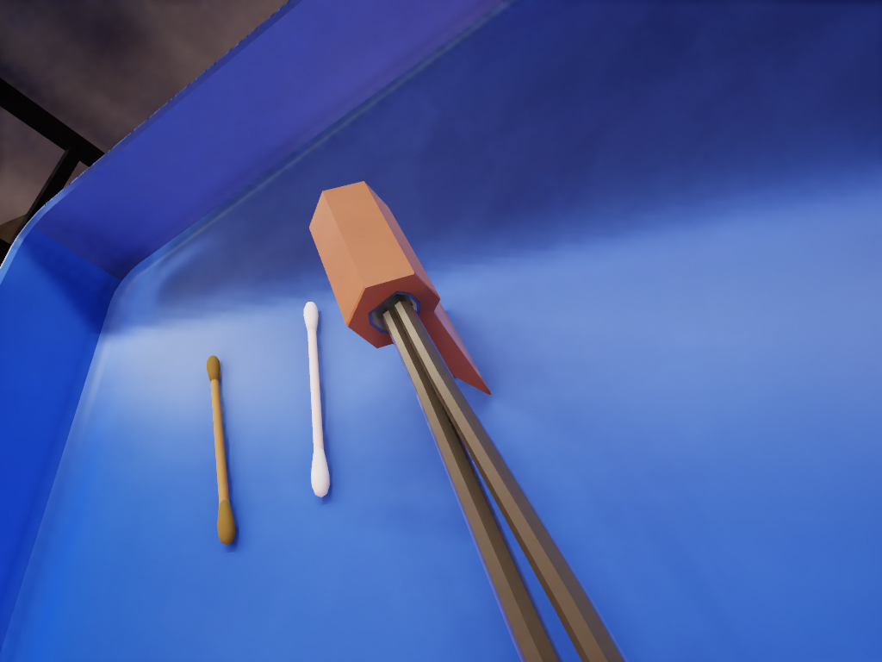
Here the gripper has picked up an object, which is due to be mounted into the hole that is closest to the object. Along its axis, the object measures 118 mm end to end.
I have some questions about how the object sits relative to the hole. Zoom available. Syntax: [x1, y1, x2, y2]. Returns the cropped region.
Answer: [290, 230, 490, 430]
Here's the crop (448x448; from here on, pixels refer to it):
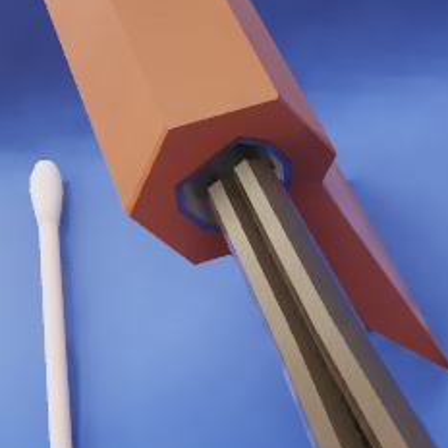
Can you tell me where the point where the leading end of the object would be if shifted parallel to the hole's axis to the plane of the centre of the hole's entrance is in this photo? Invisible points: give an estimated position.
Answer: [238, 179]
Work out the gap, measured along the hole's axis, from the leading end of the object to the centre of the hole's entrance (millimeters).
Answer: 1.0 mm
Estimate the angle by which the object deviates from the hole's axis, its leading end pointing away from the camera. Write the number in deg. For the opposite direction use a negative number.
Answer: -3
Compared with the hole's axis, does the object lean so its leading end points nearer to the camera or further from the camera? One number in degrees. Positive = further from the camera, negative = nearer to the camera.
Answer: -3
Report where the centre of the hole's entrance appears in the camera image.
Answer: [234, 185]
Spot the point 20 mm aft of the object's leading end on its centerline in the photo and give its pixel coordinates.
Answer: [330, 363]
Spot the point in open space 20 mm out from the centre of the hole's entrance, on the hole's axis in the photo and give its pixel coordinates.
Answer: [315, 355]
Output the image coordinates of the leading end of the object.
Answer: [242, 186]
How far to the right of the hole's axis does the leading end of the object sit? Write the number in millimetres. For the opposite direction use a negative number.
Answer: 0.5
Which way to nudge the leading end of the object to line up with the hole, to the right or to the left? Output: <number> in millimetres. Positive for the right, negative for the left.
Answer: -0.5
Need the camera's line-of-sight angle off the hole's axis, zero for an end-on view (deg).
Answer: 45°
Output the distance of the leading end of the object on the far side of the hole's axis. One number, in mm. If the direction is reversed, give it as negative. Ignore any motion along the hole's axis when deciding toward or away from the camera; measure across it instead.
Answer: -0.4
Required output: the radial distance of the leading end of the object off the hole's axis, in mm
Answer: 0.7 mm
